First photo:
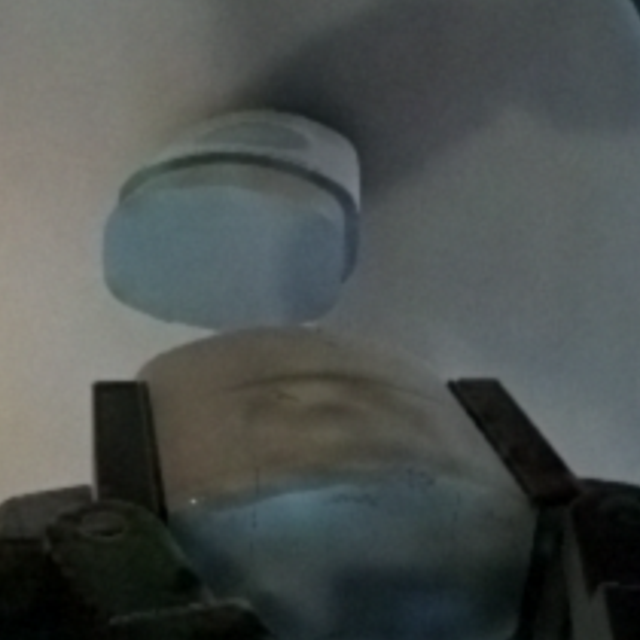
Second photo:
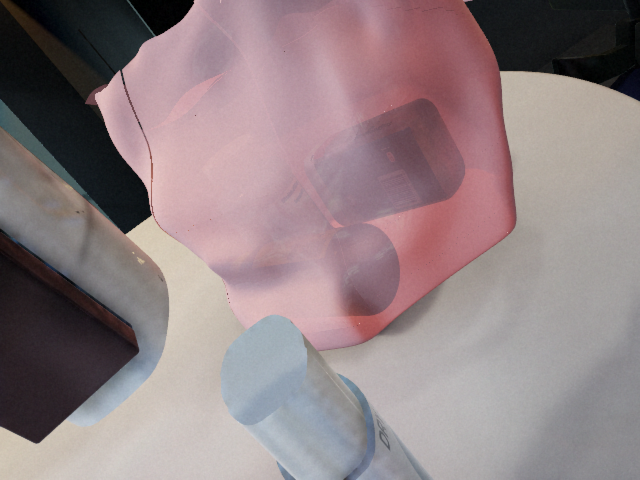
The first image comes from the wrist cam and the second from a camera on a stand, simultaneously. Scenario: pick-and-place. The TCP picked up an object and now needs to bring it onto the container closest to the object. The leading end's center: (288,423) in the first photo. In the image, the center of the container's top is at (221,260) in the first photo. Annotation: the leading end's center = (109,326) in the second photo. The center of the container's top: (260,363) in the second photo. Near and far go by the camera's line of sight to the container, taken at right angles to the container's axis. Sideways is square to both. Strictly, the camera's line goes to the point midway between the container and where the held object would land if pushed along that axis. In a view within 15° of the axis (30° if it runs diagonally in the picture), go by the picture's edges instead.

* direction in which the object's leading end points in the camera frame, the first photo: [0.03, -0.36, 0.93]
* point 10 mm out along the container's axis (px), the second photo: (235,336)
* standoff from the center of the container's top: 36 mm
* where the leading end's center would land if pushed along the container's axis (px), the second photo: (221,434)
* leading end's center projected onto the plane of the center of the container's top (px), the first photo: (301,351)
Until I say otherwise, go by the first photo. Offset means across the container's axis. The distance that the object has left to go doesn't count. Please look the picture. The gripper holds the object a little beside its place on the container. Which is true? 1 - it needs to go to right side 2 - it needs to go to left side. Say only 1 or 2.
2
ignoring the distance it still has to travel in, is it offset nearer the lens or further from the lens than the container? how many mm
further from the lens, 11 mm
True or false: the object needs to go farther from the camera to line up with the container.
False
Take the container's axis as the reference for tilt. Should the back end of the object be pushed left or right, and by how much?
Left, 12.8°
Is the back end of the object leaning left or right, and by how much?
Right, 12.8°
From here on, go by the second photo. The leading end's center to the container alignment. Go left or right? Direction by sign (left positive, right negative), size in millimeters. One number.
-18
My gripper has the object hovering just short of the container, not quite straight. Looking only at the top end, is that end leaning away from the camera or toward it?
Toward the camera.
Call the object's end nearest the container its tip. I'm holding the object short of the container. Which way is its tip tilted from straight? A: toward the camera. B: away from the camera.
B
